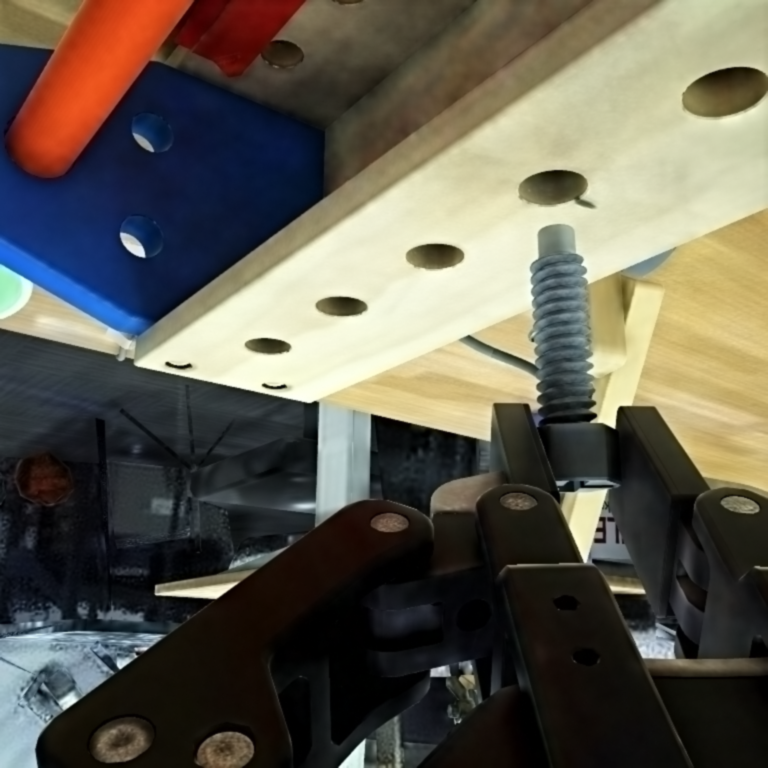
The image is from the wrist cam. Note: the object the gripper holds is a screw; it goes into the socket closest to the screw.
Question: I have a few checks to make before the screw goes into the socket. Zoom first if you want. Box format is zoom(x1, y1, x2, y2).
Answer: zoom(340, 40, 750, 450)
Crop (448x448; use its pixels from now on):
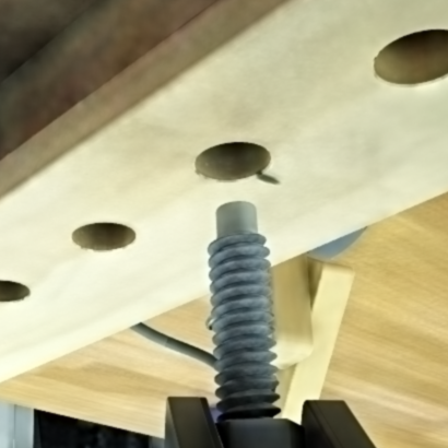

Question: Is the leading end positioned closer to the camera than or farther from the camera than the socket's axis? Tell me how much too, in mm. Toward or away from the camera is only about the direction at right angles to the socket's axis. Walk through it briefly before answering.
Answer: Leading end at [235, 208], socket at [232, 162]
Gap along the axis ≈ 12.8 mm
Pushed straight in, it lands at [232, 146]
Its miss has a component of 16.2 px closer to the camera
Scale that way ≈ 2.74 px/mm
Offset = 16.2 / 2.74 = 5.9 mm
Answer: Closer, 5.9 mm

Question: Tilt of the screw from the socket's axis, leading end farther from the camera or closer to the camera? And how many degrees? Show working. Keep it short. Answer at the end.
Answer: Leading end at [235, 208]
30 mm back along its center line: [245, 367]
If it were straight, that would be at [244, 363]
The difference has a component of 3.8 px farther from the camera
At about 1.83 px/mm, that's 3.8 / 1.83 = 2.1 mm
Its rear end leans asin(2.1 / 30) = 4° that way, so its leading end points closer to the camera
Answer: Closer, 4°

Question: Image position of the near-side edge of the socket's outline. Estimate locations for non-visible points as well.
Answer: [231, 142]

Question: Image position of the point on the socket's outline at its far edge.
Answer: [233, 181]

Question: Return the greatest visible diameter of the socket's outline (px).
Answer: 76 px

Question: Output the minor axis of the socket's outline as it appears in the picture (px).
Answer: 38 px

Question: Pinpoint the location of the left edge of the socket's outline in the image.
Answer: [194, 166]

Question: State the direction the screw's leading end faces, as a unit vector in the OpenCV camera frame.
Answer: [-0.01, -0.97, 0.25]

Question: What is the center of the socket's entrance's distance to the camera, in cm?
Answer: 19.6 cm

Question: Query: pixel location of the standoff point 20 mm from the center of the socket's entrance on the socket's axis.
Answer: [238, 257]

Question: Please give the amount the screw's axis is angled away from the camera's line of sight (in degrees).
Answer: 66°
